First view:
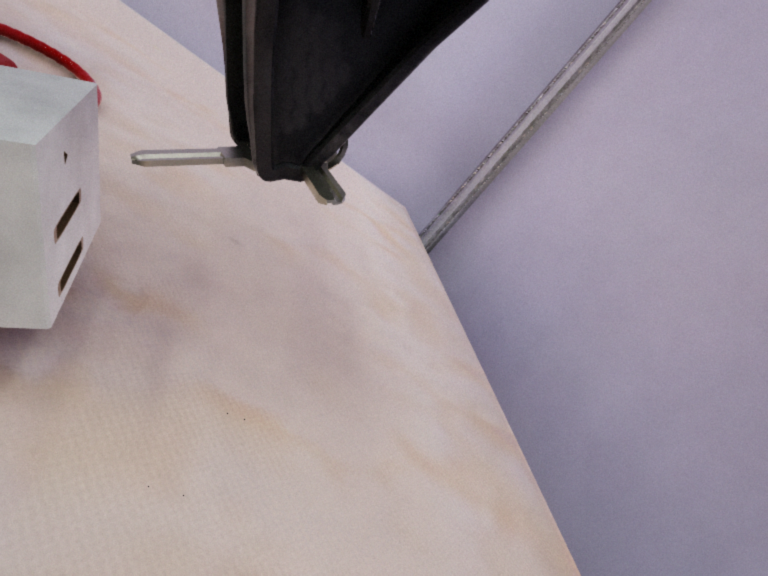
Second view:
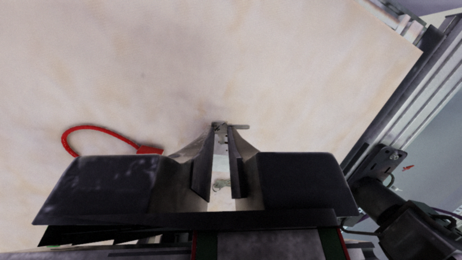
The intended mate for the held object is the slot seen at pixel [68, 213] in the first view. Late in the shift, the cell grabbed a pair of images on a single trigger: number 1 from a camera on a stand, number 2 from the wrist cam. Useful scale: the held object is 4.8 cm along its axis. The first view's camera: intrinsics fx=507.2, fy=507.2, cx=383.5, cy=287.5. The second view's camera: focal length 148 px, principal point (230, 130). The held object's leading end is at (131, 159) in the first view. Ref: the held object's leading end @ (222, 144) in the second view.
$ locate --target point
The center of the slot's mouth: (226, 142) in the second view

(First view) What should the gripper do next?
Swing the held object's back end 11° down in the image and 8° closer to the camera, pivoting on its leading end. Move the held object 12 mm down in the image and 3 mm closer to the camera. Then push it straight in.
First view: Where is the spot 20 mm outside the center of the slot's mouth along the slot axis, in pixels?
(176, 225)
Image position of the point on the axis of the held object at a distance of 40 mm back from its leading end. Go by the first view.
(313, 153)
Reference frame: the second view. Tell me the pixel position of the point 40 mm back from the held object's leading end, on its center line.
(221, 123)
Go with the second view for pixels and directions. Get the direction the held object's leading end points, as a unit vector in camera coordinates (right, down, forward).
[-0.03, 0.56, 0.83]
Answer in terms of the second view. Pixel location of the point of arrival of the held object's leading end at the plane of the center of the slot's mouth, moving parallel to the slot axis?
(220, 148)
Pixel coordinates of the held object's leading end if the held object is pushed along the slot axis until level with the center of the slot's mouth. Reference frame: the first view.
(75, 151)
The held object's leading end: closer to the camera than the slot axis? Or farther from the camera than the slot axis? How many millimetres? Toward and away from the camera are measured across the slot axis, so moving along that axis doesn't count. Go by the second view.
Closer, 12 mm
